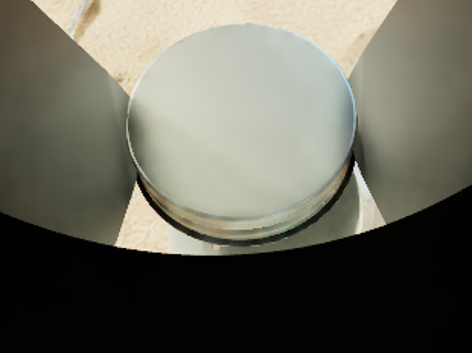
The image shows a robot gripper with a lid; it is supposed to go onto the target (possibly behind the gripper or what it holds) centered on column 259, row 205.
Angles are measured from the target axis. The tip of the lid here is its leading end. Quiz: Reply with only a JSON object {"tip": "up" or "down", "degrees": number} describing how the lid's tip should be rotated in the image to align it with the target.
{"tip": "up", "degrees": 2}

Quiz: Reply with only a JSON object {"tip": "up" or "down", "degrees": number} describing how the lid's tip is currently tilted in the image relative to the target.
{"tip": "down", "degrees": 2}

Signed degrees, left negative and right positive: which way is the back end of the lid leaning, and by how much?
+15°

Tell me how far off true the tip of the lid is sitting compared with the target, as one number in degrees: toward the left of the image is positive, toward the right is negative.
15°

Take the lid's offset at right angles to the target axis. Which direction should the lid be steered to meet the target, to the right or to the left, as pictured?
It should be steered to the right.

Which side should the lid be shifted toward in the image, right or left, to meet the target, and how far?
Right, 1.3 mm

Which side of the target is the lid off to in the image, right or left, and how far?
Left, 1.3 mm

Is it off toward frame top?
Yes

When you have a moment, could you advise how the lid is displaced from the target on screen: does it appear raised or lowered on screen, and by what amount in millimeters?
Raised, 11.7 mm
